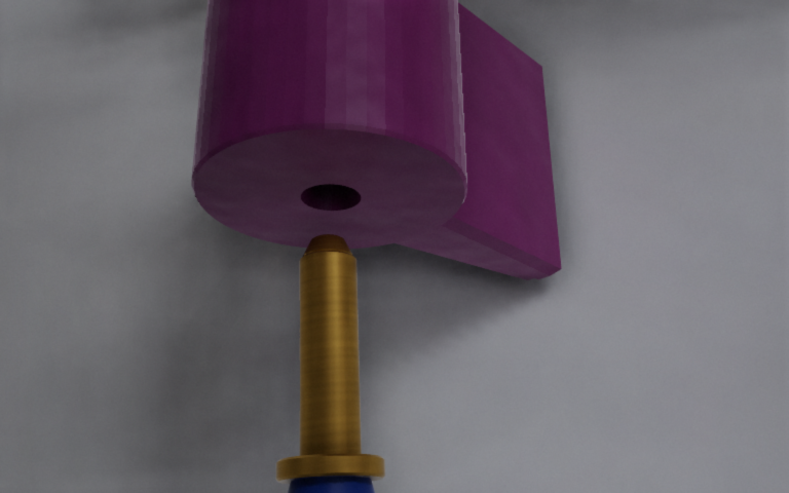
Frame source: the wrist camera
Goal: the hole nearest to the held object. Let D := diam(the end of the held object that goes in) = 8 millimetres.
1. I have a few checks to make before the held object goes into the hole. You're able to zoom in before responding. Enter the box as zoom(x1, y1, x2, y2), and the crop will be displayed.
zoom(160, 130, 500, 470)
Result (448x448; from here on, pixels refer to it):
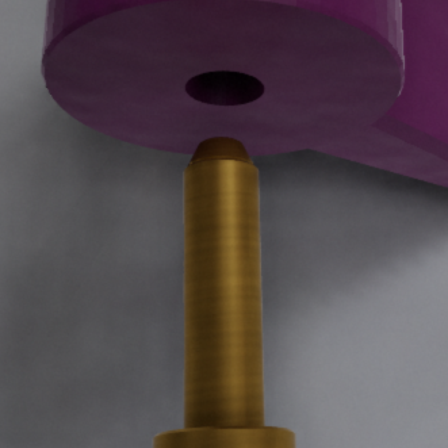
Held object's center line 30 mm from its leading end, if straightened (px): [215, 427]
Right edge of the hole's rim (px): [264, 89]
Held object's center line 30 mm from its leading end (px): [224, 429]
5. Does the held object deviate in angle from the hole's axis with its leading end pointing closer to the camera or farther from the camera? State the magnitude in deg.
Closer, 2.8°
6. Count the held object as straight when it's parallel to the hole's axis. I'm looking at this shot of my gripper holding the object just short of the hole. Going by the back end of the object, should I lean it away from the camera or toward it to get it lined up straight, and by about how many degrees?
Toward the camera, 2.8°
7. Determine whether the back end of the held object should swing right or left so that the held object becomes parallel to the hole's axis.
Left
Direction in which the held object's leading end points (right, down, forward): [-0.04, -0.94, 0.34]
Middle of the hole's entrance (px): [224, 88]
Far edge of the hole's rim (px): [224, 105]
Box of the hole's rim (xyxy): [185, 70, 264, 105]
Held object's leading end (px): [220, 143]
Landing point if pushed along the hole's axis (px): [221, 89]
